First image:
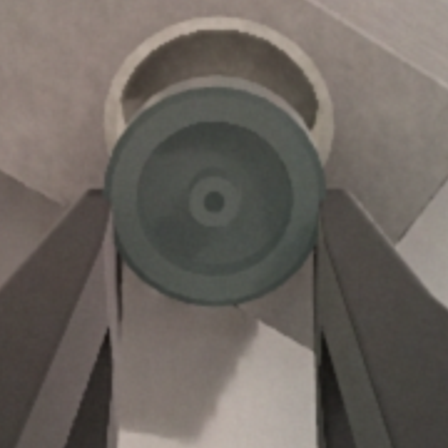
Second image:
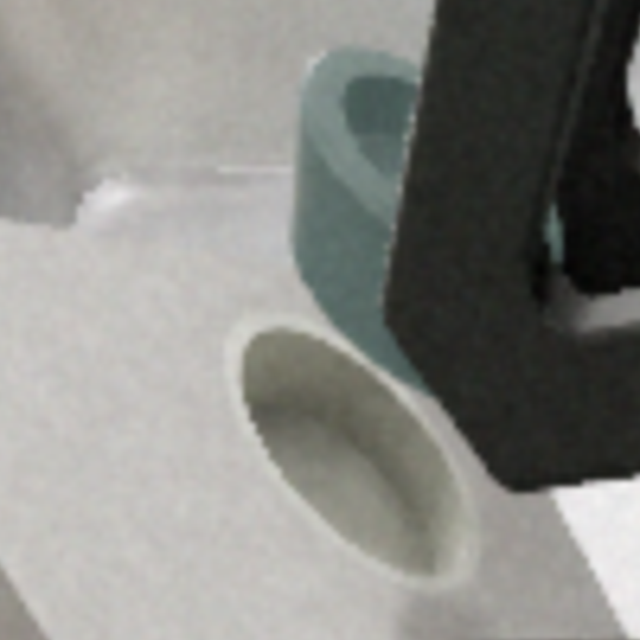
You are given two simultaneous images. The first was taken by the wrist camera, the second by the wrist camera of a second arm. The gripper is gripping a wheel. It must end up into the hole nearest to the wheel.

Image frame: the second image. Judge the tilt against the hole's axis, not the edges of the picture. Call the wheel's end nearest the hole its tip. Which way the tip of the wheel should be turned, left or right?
It should be turned to the left.
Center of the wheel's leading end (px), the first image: (216, 180)
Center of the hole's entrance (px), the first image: (218, 126)
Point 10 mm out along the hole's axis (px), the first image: (217, 163)
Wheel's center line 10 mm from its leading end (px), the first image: (214, 197)
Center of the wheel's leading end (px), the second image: (417, 312)
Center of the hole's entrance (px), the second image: (360, 455)
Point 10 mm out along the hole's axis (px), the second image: (400, 358)
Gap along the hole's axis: 0.014 m
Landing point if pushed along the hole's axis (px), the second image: (359, 454)
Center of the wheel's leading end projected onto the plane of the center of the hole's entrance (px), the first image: (218, 125)

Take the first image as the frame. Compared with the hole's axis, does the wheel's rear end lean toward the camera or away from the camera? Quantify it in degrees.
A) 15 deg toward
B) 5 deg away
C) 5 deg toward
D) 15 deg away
A

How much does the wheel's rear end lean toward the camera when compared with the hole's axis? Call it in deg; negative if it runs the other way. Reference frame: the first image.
15
